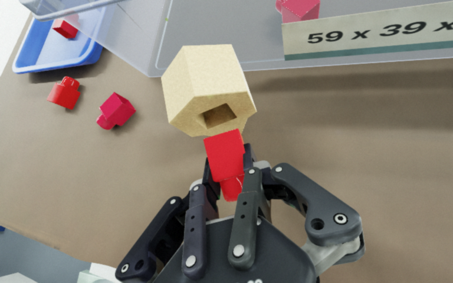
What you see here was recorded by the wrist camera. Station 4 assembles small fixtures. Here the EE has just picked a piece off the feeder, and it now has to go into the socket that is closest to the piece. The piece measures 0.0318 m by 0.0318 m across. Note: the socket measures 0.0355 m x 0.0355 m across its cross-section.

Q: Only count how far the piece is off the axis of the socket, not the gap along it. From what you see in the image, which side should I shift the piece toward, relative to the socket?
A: The left
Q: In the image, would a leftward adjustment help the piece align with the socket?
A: Yes
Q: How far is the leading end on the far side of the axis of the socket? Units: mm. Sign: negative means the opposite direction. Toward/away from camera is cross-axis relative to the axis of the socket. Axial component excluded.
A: -3
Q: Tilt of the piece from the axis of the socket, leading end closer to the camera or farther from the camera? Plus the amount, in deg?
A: closer, 6.5°
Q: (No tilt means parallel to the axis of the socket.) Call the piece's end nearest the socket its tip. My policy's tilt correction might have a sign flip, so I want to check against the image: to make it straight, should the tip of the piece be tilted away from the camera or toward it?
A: The tip should be tilted away from the camera.
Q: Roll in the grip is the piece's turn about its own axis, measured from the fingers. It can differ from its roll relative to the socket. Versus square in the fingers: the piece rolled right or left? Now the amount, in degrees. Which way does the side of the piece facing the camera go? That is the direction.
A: right, 7.5°
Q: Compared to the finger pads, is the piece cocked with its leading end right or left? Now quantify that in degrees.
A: right, 0.9°
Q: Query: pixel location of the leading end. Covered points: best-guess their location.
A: [223, 137]
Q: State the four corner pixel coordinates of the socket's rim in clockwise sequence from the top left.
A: [191, 117], [226, 102], [237, 117], [206, 129]
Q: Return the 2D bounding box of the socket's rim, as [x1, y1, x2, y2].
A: [191, 102, 237, 129]
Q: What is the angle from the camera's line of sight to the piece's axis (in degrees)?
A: 75.0°
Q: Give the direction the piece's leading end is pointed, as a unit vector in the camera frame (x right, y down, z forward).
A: [-0.25, -0.94, 0.24]
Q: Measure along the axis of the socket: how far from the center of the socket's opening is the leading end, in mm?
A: 24 mm
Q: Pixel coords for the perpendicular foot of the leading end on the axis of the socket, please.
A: [221, 139]
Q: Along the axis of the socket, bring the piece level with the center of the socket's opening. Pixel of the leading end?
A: [217, 115]
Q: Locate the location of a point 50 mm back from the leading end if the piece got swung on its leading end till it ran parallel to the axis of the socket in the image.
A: [238, 191]
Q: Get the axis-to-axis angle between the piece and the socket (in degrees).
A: 6.5°
